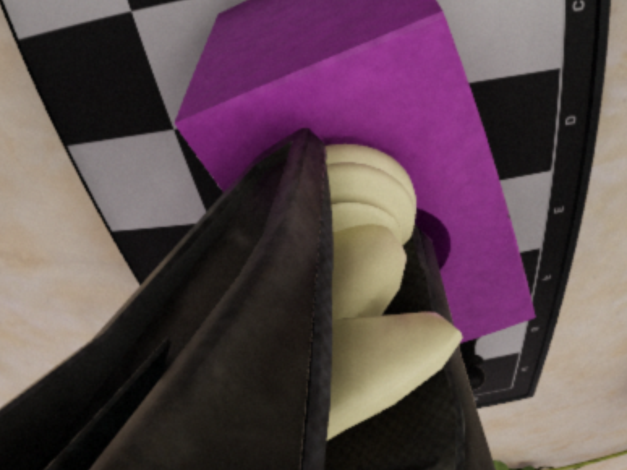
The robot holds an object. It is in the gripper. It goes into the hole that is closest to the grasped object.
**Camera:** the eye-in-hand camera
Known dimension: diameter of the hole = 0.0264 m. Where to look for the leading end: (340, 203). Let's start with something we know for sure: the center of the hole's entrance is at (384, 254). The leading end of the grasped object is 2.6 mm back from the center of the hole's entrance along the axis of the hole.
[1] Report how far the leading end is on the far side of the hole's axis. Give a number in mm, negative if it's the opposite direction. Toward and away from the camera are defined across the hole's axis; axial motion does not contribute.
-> -17.2
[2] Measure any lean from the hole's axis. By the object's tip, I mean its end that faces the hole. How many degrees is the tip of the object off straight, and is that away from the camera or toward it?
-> 1.7°, away from the camera
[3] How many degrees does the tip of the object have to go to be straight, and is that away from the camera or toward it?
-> 1.7°, toward the camera
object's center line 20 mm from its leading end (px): (349, 293)
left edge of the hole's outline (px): (316, 261)
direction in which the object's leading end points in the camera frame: [0.00, -0.49, 0.87]
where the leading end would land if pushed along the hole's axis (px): (339, 193)
